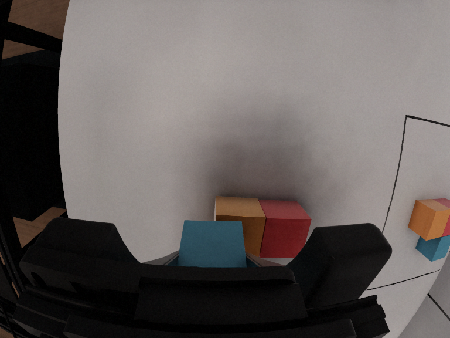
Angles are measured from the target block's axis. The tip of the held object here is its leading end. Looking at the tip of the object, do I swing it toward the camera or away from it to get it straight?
Away

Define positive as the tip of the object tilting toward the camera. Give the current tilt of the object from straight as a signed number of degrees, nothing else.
14.1

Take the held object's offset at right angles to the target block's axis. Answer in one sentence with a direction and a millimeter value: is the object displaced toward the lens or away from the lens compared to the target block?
It is displaced 9.4 mm toward the lens.

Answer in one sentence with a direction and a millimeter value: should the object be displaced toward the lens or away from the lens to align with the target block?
It should be displaced 9.4 mm away from the lens.

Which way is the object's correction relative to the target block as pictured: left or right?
Right

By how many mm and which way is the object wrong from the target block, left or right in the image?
20.1 mm left

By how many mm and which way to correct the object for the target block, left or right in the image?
20.1 mm right

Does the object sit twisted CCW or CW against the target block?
It sits twisted 3.6° CCW.

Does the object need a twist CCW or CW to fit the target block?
It needs a 3.6° twist CW.

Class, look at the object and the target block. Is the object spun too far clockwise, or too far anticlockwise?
anticlockwise
